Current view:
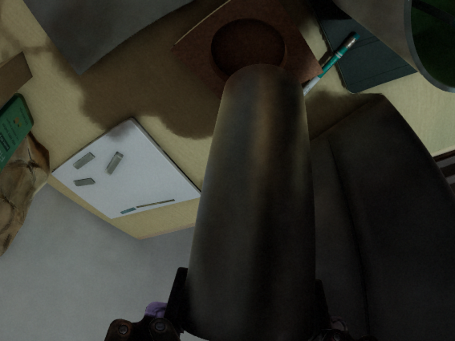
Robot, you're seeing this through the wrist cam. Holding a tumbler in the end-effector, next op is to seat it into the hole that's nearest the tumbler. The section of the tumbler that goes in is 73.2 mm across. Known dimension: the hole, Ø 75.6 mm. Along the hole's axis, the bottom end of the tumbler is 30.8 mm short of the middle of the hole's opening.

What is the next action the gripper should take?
Tilt the tumbler's rear end 4 degrees to the right and 13 degrees toward the viewer, pivoting on its leading end. Move the tumbler 14.1 mm to the left and 28.6 mm toward the viewer. Then slide it straight in.
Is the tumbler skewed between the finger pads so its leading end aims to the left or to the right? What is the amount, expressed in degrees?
left, 1 degree
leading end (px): (263, 94)
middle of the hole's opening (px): (247, 55)
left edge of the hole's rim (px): (208, 57)
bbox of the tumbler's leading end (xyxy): [224, 63, 302, 119]
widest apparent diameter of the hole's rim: 79 px
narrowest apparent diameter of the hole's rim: 69 px
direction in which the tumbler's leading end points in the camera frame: [0.09, -0.92, 0.39]
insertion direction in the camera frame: [0.03, -0.81, 0.59]
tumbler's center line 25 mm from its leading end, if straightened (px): (264, 109)
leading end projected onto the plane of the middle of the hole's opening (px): (262, 80)
